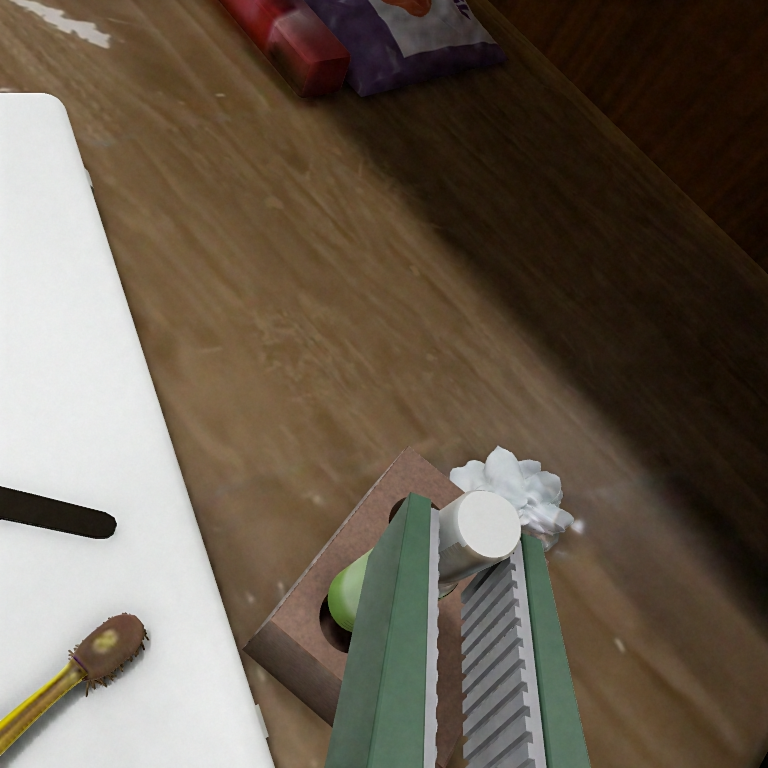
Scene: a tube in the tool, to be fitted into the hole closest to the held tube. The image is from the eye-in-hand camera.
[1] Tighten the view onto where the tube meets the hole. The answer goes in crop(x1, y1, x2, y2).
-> crop(290, 510, 460, 680)
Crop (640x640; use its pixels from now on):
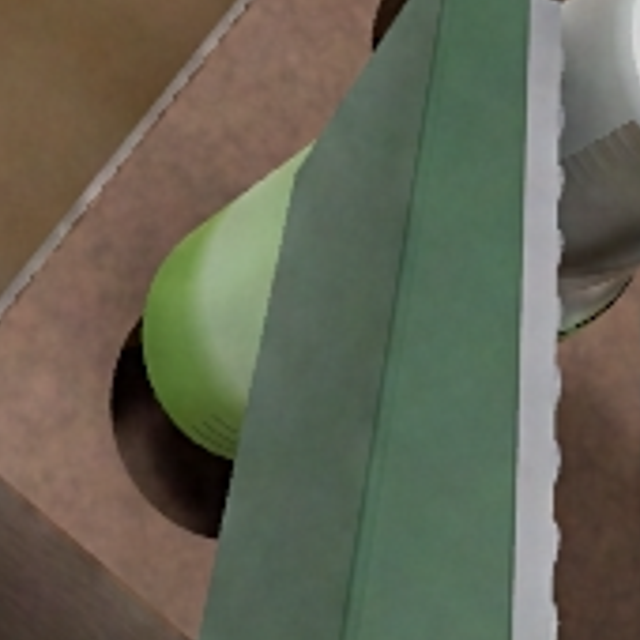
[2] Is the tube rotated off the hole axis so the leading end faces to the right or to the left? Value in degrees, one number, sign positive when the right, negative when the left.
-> +1
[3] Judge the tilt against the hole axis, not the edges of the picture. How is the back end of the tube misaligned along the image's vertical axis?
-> Tilted down
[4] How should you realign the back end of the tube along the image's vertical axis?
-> Tilt it up
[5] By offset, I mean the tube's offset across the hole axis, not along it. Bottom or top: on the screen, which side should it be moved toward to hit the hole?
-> bottom
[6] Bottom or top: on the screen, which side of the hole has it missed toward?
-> top
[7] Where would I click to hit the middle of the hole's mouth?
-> [239, 404]
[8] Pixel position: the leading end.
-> [253, 339]
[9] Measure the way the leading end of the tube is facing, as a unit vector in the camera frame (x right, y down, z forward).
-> [-0.33, 0.44, 0.83]
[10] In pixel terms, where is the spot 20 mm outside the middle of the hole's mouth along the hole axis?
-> [321, 345]
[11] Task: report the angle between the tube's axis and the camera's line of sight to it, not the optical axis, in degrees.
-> 20
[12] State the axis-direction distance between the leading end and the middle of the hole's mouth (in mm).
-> 3
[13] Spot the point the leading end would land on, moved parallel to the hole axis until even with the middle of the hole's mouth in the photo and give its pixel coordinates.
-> [240, 349]
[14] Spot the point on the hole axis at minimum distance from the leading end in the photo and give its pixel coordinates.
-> [252, 395]
